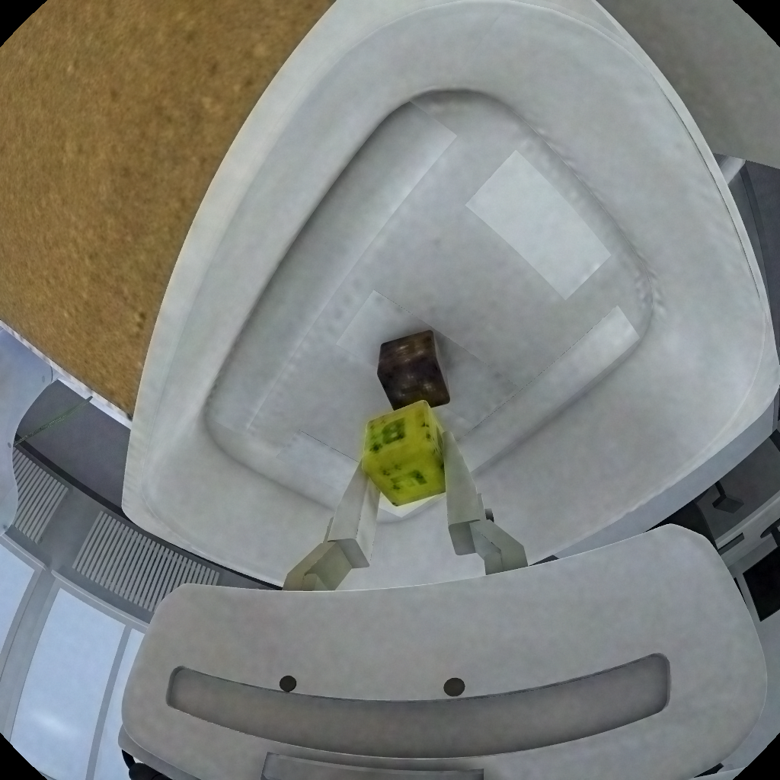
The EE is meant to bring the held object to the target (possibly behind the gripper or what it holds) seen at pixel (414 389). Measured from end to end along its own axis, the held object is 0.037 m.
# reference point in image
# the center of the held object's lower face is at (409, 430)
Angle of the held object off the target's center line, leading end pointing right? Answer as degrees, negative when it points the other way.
-1
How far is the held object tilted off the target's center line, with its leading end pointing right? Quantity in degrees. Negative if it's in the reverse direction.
-1
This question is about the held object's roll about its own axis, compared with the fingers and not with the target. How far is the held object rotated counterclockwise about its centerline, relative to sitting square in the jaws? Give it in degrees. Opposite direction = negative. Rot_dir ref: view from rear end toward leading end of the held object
11
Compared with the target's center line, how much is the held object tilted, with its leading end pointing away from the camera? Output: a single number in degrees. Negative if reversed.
1
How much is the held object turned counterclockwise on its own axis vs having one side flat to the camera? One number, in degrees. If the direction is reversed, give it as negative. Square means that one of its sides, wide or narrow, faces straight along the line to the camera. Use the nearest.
25
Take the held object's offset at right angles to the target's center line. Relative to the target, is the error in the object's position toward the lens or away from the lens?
Away from the lens
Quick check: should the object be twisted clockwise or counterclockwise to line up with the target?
clockwise
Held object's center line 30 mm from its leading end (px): (410, 471)
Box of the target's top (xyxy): [376, 358, 450, 417]
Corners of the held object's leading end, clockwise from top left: (365, 420), (425, 396), (450, 440), (395, 459)
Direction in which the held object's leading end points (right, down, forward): [0.03, -0.59, 0.81]
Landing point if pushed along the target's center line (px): (409, 403)
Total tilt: 2°
